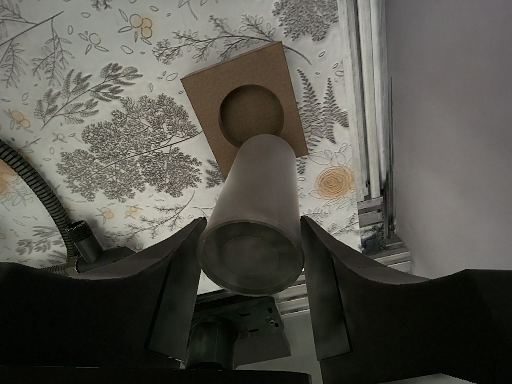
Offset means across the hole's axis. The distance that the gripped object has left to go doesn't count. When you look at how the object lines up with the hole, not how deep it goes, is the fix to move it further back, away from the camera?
No
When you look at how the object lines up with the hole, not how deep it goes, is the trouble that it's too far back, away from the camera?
Yes
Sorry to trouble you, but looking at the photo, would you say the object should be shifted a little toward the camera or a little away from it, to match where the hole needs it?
toward
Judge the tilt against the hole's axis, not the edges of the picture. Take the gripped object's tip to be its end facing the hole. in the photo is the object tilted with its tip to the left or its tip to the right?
right
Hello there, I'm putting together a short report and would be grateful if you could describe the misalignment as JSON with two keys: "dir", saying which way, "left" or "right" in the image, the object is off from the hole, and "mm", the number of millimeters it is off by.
{"dir": "right", "mm": 7.7}
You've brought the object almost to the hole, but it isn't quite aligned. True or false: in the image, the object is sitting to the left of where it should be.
False
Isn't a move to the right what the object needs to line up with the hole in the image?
No
